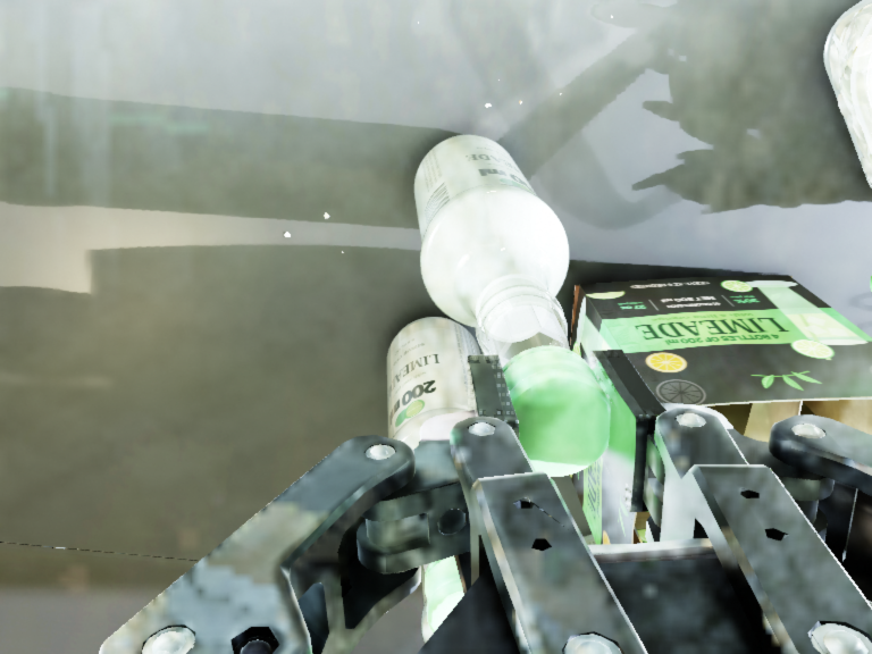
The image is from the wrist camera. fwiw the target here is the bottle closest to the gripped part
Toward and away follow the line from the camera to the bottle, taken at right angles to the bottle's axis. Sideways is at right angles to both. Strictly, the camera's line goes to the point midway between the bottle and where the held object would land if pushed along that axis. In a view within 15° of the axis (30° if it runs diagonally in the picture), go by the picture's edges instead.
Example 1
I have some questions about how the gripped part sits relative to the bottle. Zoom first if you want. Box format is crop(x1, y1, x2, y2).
crop(430, 260, 640, 470)
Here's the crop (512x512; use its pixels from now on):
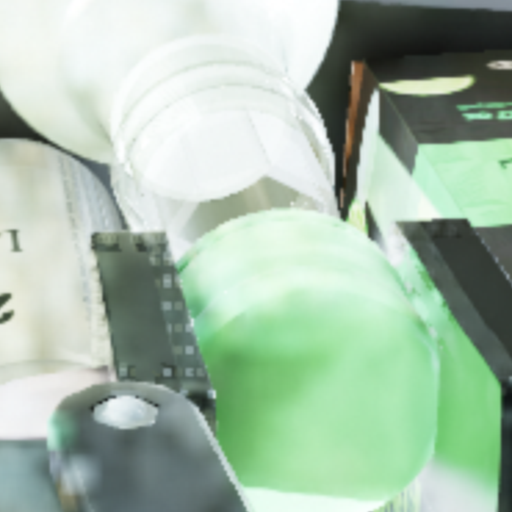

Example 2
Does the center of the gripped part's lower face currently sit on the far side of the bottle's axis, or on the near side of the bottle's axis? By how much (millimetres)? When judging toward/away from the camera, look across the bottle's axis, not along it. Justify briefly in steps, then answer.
Leading end at (277, 323), bottle at (253, 250)
Gap along the axis ≈ 11.1 mm
Pushed straight on, it lands at (255, 265)
Its miss has a component of 14.7 px to the far side
Scale that way ≈ 8.08 px/mm
Offset = 14.7 / 8.08 = 1.8 mm
=> Far side, 1.8 mm

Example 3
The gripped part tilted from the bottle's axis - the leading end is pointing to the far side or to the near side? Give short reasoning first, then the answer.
If it were straight, the gripped part would be seen about 35° from end-on
It's seen about 30° from end-on
Its rear end leans 35 - 30 = 5° to the near side, so its leading end points to the far side
=> Far side
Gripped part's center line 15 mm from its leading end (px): (306, 401)
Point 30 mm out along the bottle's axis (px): (319, 422)
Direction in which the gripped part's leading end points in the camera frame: [-0.04, -0.38, 0.92]
